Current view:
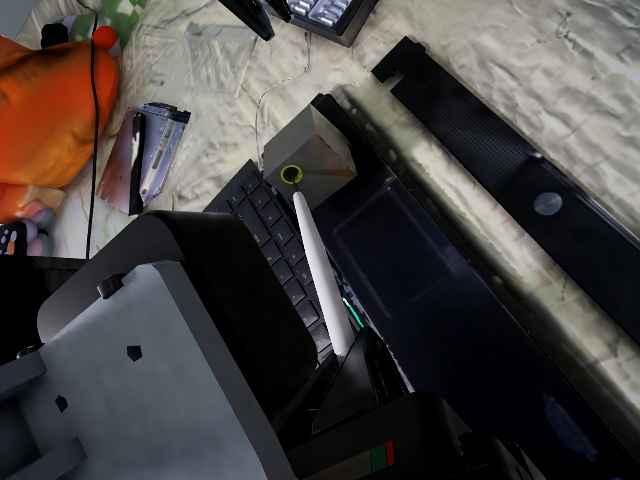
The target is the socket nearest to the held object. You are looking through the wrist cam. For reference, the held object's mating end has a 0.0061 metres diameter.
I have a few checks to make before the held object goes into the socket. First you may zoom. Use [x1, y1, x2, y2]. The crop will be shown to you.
[240, 120, 340, 220]
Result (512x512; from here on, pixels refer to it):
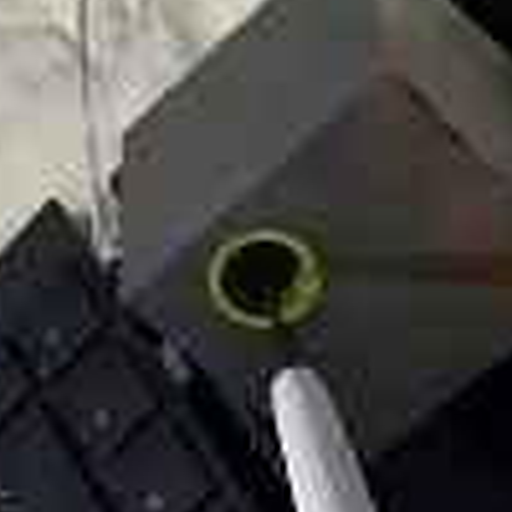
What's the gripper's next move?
Tilt the held object's tail end 8° to the left and 9° nearer to the camera, pivoting on its leading end. Then guide it straight in.
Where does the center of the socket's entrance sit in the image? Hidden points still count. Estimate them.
(264, 279)
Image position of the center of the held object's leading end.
(261, 274)
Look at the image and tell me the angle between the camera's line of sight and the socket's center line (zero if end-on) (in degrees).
33
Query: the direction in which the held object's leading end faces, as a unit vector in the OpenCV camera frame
[-0.25, -0.76, 0.59]
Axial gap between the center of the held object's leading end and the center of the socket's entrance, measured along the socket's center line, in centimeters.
0.16 cm
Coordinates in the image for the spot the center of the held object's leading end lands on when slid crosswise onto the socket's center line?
(264, 286)
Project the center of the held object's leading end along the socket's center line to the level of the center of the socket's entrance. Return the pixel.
(261, 267)
